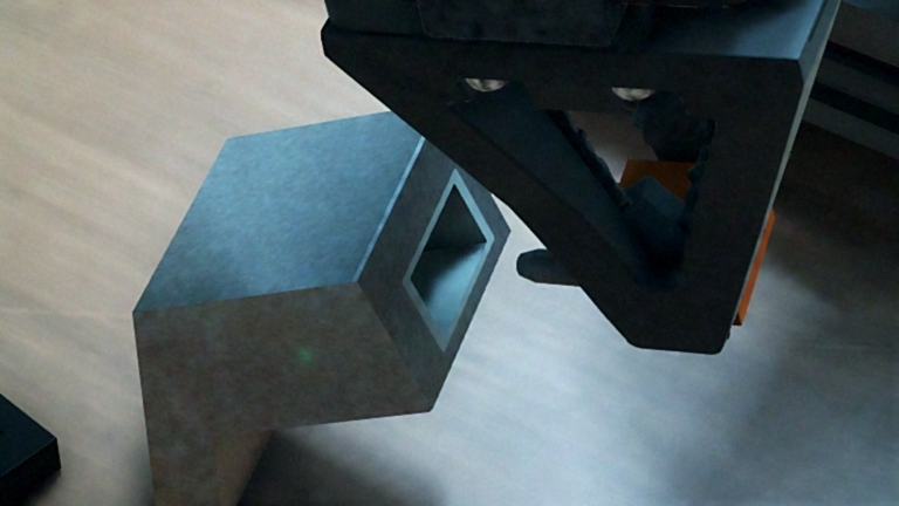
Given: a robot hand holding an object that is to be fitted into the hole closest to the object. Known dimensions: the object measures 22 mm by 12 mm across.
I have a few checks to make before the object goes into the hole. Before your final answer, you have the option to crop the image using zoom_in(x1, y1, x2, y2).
zoom_in(380, 110, 690, 420)
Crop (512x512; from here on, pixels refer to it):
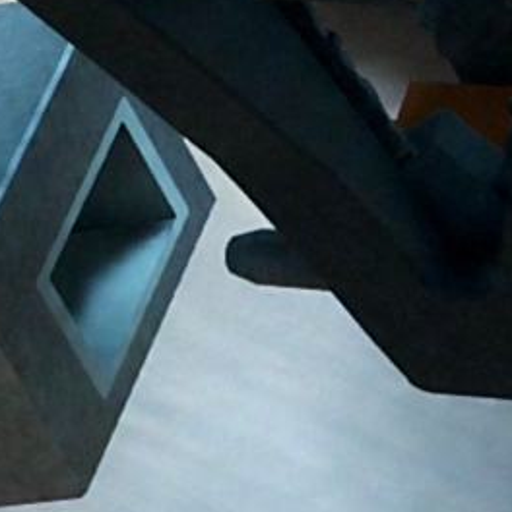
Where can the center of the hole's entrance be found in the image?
(114, 246)
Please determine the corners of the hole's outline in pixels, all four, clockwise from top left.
(122, 119), (177, 216), (106, 375), (48, 277)
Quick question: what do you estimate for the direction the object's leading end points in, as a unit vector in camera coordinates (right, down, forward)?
[-0.93, -0.08, 0.36]
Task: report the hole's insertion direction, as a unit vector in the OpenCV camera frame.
[-0.85, 0.12, 0.51]
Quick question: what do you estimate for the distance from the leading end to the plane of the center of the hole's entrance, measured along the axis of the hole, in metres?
0.017
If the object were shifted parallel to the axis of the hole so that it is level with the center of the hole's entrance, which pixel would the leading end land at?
(98, 217)
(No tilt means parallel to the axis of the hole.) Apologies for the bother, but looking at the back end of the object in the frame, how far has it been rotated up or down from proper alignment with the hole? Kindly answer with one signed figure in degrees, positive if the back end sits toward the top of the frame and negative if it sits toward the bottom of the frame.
-12.0°
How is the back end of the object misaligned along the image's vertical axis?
Tilted down
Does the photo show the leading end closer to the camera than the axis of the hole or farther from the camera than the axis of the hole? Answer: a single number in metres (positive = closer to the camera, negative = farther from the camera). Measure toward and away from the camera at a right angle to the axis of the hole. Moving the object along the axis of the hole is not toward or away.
+0.002
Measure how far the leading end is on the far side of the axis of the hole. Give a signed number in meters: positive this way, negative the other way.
-0.002
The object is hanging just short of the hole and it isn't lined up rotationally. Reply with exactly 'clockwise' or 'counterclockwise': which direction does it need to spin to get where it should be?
clockwise
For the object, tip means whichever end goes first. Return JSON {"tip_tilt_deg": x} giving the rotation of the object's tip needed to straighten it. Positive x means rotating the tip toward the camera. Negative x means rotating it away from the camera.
{"tip_tilt_deg": -8.5}
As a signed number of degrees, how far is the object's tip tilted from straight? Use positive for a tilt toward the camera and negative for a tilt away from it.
+8.5°
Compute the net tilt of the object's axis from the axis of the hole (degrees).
14.6
